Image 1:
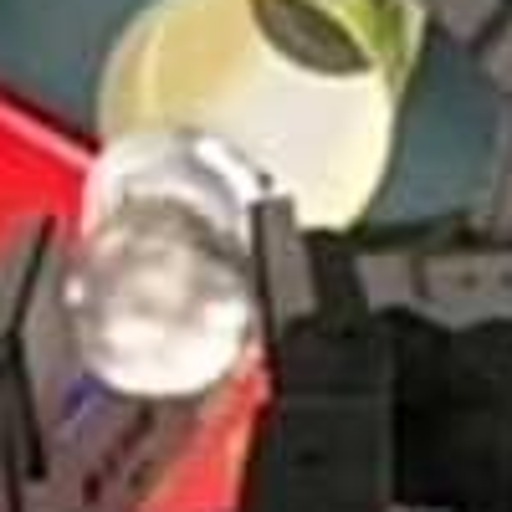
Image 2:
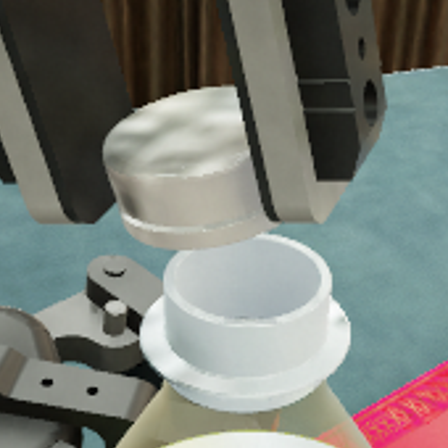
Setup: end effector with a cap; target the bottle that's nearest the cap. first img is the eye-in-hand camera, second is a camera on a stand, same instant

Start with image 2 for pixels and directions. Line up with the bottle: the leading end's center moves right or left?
Right

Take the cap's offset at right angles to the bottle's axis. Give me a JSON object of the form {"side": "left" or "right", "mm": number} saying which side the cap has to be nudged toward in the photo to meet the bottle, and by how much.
{"side": "right", "mm": 4.3}

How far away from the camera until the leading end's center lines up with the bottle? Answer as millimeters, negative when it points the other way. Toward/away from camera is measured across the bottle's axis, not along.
-2.5

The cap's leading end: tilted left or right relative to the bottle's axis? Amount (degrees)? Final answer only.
15 degrees right

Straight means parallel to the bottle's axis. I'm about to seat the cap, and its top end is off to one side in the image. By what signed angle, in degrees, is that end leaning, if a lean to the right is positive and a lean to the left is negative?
-15°

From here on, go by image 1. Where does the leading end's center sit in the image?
(162, 282)

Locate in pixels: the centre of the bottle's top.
(155, 243)

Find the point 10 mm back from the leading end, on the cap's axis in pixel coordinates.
(160, 310)

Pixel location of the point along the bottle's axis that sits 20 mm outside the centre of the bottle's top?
(115, 297)

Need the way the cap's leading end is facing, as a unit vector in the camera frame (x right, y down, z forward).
[0.00, -0.20, 0.98]

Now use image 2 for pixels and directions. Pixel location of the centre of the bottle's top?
(249, 275)

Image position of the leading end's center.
(221, 198)

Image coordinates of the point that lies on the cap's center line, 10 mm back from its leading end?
(203, 140)

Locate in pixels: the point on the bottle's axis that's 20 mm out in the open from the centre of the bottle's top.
(252, 166)

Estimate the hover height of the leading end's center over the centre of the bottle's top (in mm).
12.6

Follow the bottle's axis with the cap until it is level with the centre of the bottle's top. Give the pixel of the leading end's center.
(220, 265)

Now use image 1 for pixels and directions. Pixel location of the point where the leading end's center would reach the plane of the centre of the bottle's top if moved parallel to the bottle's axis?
(185, 249)

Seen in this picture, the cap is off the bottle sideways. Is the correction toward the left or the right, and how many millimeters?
Toward the left, 4.9 mm
